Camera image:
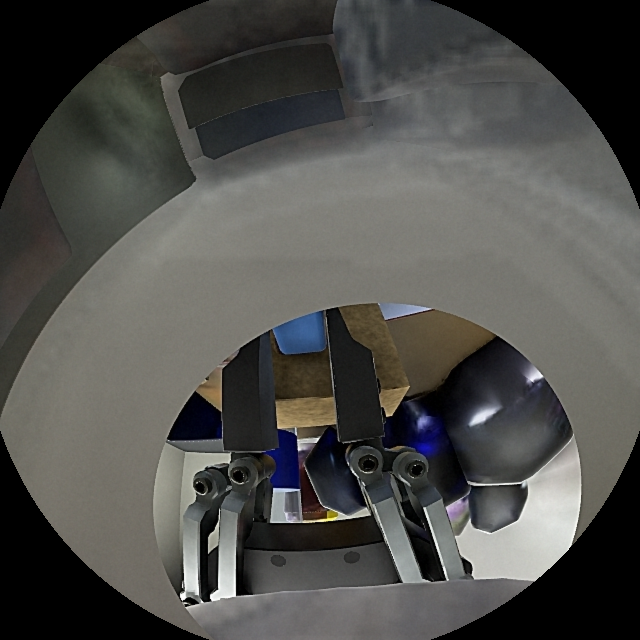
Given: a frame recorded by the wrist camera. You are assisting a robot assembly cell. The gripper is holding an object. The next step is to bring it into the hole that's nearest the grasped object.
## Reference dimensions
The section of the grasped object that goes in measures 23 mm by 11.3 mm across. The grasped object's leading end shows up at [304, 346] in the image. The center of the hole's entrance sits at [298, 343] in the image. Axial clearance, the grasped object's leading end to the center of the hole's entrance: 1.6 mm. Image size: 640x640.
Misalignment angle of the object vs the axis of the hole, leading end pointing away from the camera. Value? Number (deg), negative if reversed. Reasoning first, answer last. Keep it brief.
If it were straight, the object would be seen about 39° from end-on
It's seen about 36° from end-on
Its back end leans 39 - 36 = 3° closer to the camera, so its leading end points farther from the camera
Answer: 3
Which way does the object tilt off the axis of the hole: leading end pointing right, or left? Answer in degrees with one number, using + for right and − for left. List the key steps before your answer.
Leading end at [304, 346]
10 mm back along its center line: [301, 334]
If it were straight, that would be at [302, 333]
The difference has a component of 1.6 px left
At about 2.14 px/mm, that's 1.6 / 2.14 = 0.7 mm
Its back end leans asin(0.7 / 10) = 4° that way, so its leading end points right
Answer: 4
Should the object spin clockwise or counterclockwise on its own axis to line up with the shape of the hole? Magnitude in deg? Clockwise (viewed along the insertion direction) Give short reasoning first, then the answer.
Across its leading end, its midline runs from [283, 348] to [325, 344]
Matched to the hole, that would run from [283, 349] to [325, 343]
So it's rolled about 1° clockwise
Answer: 1 deg counterclockwise
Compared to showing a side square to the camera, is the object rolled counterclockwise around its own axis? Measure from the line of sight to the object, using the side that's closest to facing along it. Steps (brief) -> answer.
Across its leading end, its midline runs from [283, 348] to [325, 344]
Square to the camera, that would run from [283, 351] to [324, 341]
So it's rolled about 8° clockwise
Answer: no
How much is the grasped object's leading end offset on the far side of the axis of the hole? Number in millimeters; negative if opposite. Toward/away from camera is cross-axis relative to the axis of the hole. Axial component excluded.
-4.0
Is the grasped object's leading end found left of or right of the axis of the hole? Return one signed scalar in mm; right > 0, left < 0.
2.8
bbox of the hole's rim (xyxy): [274, 332, 322, 354]
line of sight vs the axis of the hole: 40 deg
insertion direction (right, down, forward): [0.01, 0.71, 0.70]
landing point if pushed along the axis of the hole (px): [304, 348]
